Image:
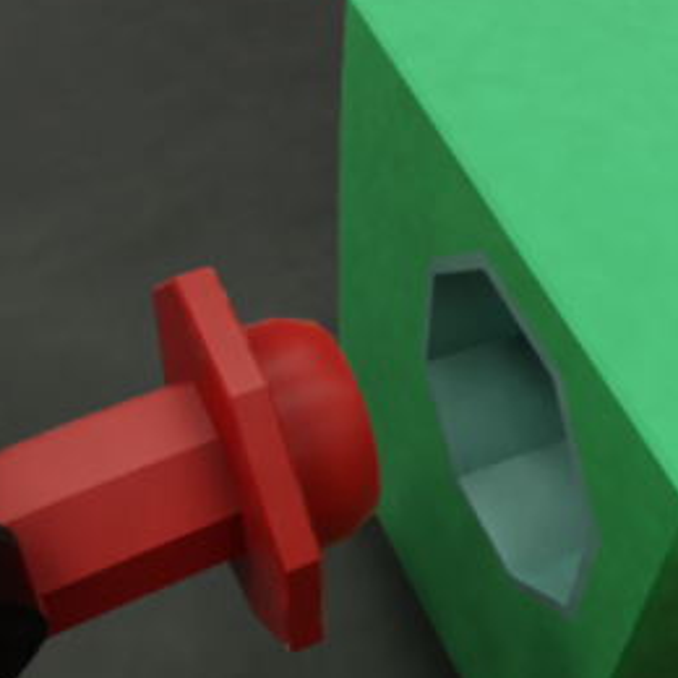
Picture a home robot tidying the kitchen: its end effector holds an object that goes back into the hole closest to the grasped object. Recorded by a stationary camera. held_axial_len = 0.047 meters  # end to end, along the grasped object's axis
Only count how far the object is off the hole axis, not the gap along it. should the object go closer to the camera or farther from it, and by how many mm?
farther from the camera, 6.6 mm
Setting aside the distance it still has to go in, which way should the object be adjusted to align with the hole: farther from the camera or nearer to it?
Farther
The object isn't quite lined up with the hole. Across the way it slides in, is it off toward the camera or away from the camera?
toward
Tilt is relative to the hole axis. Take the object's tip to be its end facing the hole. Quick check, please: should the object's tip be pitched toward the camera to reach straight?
Yes
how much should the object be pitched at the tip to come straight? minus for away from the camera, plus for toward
+4°
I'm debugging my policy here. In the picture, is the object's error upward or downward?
Upward
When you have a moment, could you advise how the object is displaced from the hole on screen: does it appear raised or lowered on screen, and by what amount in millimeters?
Raised, 5.6 mm
